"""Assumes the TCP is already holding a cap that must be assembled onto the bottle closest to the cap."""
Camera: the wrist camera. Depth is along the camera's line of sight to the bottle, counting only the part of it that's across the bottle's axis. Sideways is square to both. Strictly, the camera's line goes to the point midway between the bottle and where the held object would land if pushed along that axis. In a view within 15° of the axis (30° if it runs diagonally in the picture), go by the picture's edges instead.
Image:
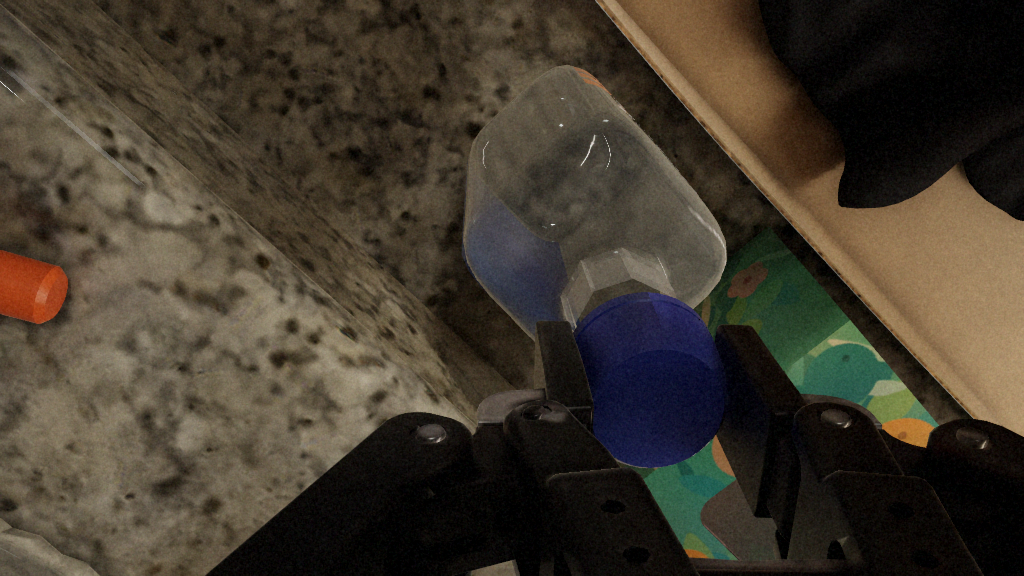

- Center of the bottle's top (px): (626, 328)
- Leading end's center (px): (637, 360)
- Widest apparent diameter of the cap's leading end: 151 px
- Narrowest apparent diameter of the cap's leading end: 132 px
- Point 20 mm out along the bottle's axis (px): (643, 369)
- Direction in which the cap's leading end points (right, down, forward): [-0.03, -0.35, 0.94]
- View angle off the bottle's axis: 26°
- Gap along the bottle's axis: 8.9 mm
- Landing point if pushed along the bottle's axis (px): (630, 342)
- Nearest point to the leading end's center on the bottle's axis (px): (633, 345)

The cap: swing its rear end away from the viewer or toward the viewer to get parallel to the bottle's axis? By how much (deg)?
Away, 1°

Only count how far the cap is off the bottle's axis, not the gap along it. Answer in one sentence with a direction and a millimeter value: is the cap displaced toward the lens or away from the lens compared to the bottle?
It is displaced 3.6 mm away from the lens.

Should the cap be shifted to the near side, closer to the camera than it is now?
Yes
